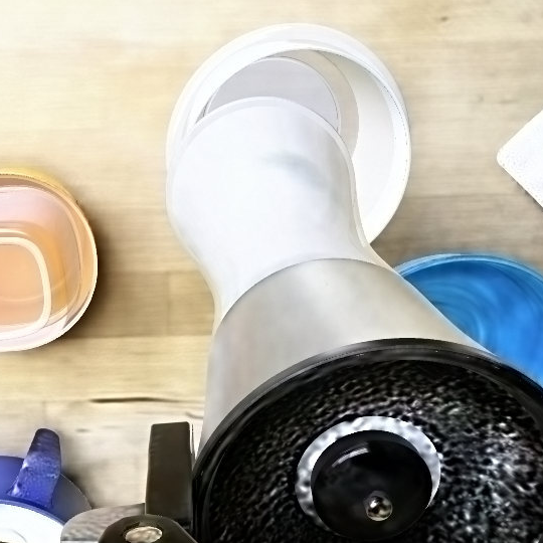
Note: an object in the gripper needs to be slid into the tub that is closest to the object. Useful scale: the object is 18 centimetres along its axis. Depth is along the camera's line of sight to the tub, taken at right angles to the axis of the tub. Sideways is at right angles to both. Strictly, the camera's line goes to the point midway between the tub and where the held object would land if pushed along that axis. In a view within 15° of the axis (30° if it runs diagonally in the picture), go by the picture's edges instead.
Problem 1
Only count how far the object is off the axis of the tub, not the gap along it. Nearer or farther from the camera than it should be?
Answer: nearer
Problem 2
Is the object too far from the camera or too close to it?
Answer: Too close to the camera, by 12 mm.
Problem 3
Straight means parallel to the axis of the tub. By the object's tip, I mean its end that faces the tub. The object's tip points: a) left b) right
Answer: b
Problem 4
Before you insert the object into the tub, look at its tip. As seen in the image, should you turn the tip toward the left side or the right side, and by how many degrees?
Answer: The left side, 2 degrees
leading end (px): (259, 192)
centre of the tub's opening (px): (298, 166)
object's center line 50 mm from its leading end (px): (278, 243)
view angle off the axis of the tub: 18°
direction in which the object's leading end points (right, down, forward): [-0.02, -0.43, 0.90]
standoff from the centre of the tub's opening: 40 mm
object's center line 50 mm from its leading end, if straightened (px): (284, 241)
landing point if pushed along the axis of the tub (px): (244, 162)
